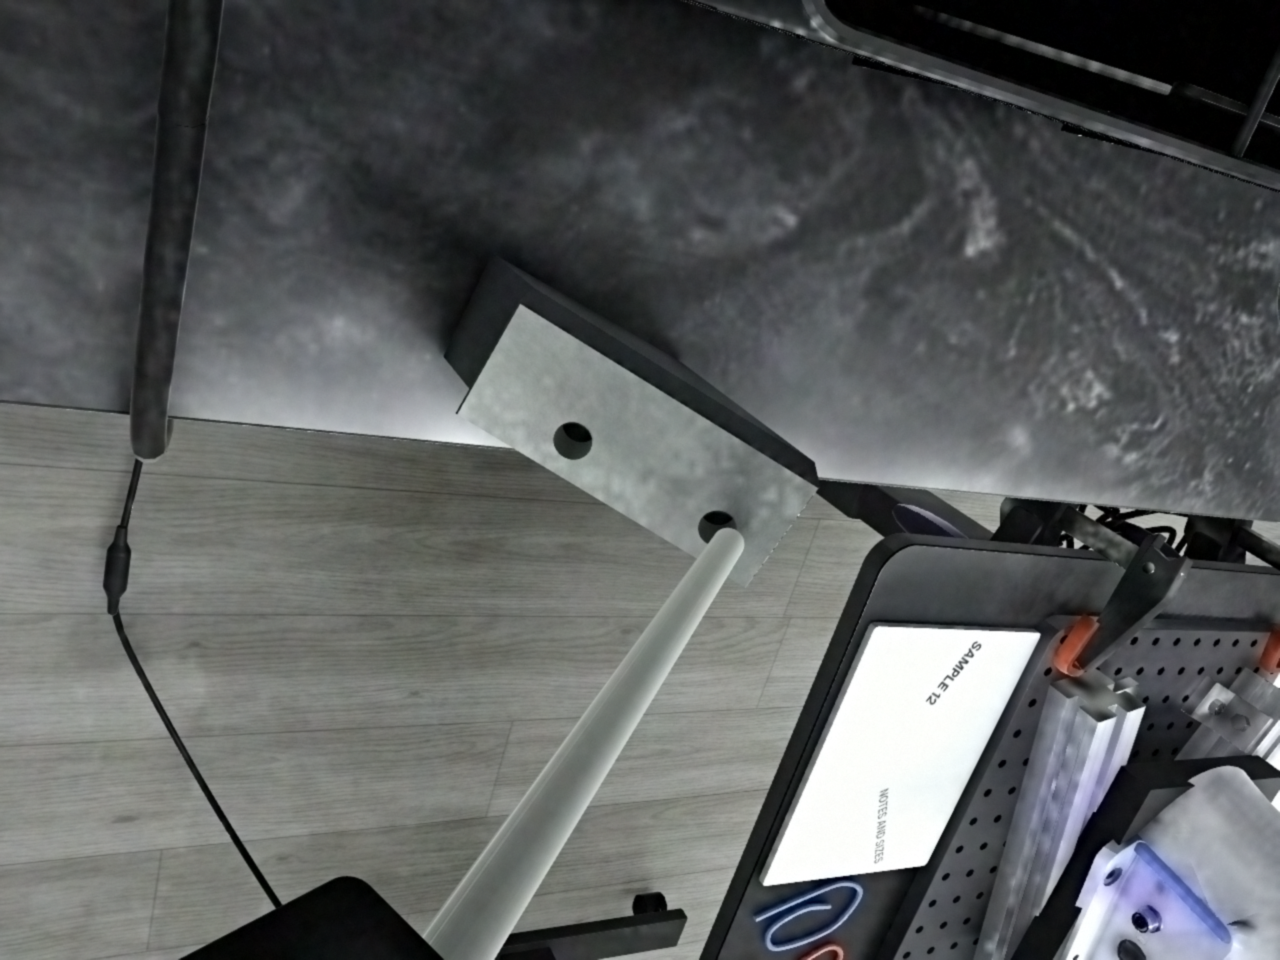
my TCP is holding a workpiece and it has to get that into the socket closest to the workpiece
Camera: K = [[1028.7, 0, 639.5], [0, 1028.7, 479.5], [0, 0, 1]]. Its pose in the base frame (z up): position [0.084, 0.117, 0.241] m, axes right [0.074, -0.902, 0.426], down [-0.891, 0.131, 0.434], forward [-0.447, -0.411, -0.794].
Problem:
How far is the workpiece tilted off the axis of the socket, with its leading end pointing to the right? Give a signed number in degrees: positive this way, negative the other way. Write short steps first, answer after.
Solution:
Leading end at [728, 543]
50 mm back along its center line: [679, 615]
If it were straight, that would be at [726, 644]
The difference has a component of 47.4 px to the left
At about 5.11 px/mm, that's 47.4 / 5.11 = 9.3 mm
Its rear end leans asin(9.3 / 50) = 11° that way, so its leading end points to the right
Answer: 11

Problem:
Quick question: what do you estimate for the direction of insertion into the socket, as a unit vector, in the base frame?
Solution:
[-0.11, -0.51, -0.85]

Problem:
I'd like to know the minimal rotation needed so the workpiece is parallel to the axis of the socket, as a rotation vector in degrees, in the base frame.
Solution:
[11, -5, 2]

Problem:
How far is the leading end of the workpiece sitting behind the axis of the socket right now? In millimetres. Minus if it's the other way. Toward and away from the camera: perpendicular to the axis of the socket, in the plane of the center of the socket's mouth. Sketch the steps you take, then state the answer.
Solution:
Leading end at [728, 543], socket at [717, 528]
Gap along the axis ≈ 4.7 mm
Pushed straight in, it lands at [728, 535]
Its miss has a component of 6.6 px away from the viewer
Scale that way ≈ 3.76 px/mm
Offset = 6.6 / 3.76 = 1.8 mm
Answer: 1.8

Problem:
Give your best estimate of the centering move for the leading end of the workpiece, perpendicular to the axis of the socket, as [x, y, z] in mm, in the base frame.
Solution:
[1.5, 2.4, -1.6]

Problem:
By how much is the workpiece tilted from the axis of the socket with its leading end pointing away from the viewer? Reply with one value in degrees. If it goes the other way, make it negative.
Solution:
6

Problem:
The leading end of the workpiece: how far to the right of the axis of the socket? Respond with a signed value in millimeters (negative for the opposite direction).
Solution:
2.8

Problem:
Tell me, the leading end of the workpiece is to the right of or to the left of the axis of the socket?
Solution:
right

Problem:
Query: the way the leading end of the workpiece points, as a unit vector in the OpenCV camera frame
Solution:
[0.27, -0.23, 0.94]

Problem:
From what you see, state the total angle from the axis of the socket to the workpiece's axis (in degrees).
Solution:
12
